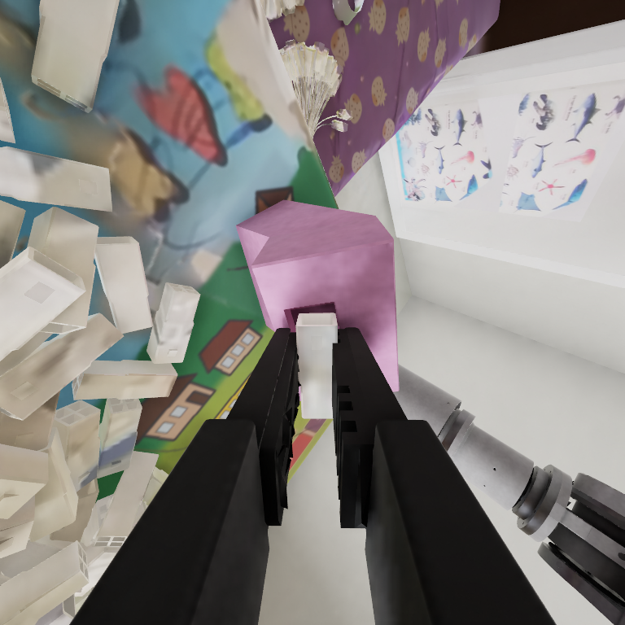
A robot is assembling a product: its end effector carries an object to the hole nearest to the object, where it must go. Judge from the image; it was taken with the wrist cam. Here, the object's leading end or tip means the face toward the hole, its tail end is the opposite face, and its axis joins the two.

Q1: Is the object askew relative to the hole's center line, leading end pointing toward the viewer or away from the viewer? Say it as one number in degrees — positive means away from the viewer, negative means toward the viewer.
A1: 15

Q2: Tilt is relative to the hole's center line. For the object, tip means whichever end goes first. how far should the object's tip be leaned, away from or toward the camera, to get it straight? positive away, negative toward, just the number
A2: -15°

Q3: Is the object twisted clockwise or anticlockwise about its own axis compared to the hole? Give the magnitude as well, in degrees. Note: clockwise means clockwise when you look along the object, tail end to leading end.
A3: 10° clockwise

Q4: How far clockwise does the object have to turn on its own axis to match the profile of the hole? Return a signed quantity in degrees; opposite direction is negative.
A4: -10

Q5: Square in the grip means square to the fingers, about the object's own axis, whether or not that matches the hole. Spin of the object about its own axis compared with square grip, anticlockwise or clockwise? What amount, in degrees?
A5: 1° anticlockwise

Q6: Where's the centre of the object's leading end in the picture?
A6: (317, 357)

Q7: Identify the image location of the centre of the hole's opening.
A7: (319, 348)

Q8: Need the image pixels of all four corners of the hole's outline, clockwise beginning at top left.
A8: (283, 309), (334, 301), (349, 381), (307, 385)

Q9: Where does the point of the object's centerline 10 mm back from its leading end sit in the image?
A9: (317, 376)

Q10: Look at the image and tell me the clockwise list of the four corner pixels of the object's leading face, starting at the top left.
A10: (298, 313), (335, 312), (334, 396), (302, 396)

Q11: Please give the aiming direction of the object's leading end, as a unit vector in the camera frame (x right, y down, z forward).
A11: [0.03, -0.31, 0.95]
